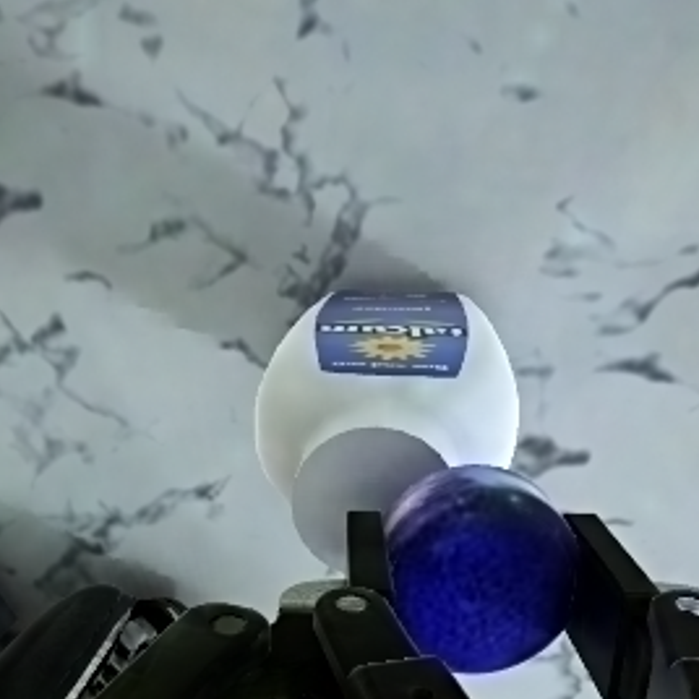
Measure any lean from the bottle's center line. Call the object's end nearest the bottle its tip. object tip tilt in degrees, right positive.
-7
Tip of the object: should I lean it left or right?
Right.
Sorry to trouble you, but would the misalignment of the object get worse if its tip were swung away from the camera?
Yes
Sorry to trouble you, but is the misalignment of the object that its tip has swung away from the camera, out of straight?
Yes
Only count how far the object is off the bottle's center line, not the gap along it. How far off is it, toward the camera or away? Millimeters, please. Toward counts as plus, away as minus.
-7 mm
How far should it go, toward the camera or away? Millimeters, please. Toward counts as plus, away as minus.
+7 mm
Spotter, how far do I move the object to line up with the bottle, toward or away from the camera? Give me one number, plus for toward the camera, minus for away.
+7 mm
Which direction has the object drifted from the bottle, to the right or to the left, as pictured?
It has drifted to the right.
